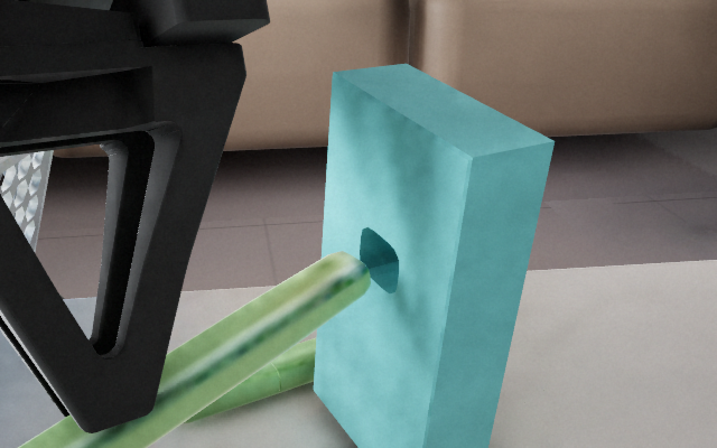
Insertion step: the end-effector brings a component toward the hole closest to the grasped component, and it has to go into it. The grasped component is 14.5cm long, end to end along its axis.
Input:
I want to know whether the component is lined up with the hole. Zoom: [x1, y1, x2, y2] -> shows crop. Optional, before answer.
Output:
[210, 120, 510, 420]
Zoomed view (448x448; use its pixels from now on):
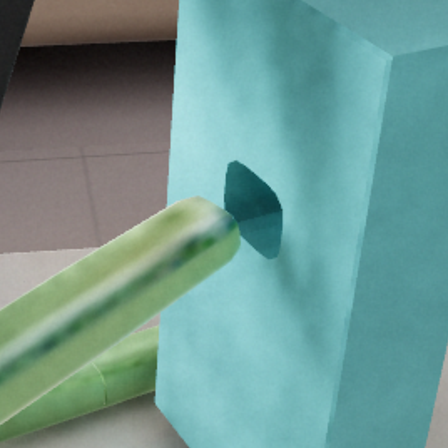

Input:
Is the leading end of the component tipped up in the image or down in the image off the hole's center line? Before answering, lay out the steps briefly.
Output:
Leading end at (220, 220)
30 mm back along its center line: (87, 308)
If it were straight, that would be at (65, 260)
The difference has a component of 51.1 px down in the image
At about 6.11 px/mm, that's 51.1 / 6.11 = 8.4 mm
Its tail end leans asin(8.4 / 30) = 16° that way, so its leading end points up in the image
Answer: up

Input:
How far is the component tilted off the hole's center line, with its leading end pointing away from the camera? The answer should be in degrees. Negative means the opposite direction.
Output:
2

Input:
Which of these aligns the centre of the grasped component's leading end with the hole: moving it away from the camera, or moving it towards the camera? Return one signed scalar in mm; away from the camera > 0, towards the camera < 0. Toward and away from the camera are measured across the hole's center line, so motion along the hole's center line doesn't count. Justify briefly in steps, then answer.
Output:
Leading end at (220, 220), hole at (252, 209)
Gap along the axis ≈ 7.7 mm
Pushed straight in, it lands at (256, 210)
Its miss has a component of 4.1 px towards the camera
Scale that way ≈ 2.76 px/mm
Offset = 4.1 / 2.76 = 1.5 mm
Answer: 1.5
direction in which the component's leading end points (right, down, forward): [0.73, -0.45, 0.52]
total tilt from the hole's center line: 16°
